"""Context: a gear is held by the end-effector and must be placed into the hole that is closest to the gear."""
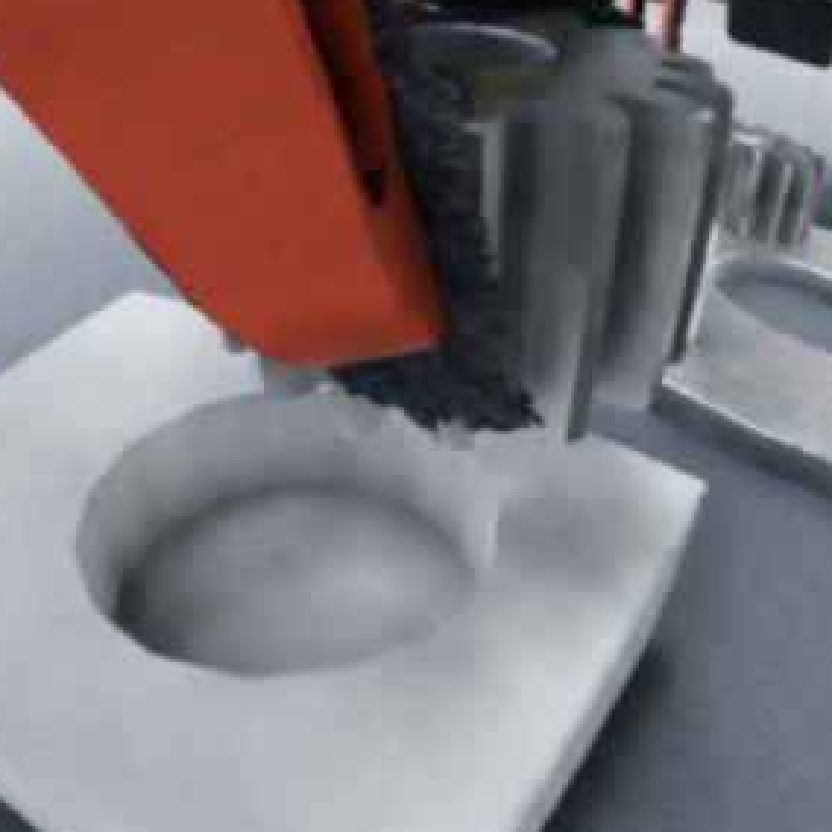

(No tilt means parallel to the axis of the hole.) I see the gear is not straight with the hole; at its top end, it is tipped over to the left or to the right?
It is tipped to the left.

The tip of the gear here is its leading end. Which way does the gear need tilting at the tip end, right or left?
Left

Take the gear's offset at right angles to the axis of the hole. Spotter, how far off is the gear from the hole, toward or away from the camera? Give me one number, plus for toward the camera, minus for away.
-6 mm

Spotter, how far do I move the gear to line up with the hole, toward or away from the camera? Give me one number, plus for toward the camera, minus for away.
+6 mm

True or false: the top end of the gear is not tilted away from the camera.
True
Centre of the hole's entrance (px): [283, 503]
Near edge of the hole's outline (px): [267, 676]
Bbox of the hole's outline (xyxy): [76, 388, 496, 674]
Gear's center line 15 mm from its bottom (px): [452, 157]
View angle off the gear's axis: 58.6°
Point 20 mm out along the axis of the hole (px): [262, 332]
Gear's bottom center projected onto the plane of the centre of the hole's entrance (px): [444, 464]
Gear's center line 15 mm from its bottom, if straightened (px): [457, 153]
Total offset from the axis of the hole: 18 mm
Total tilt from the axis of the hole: 4.8°
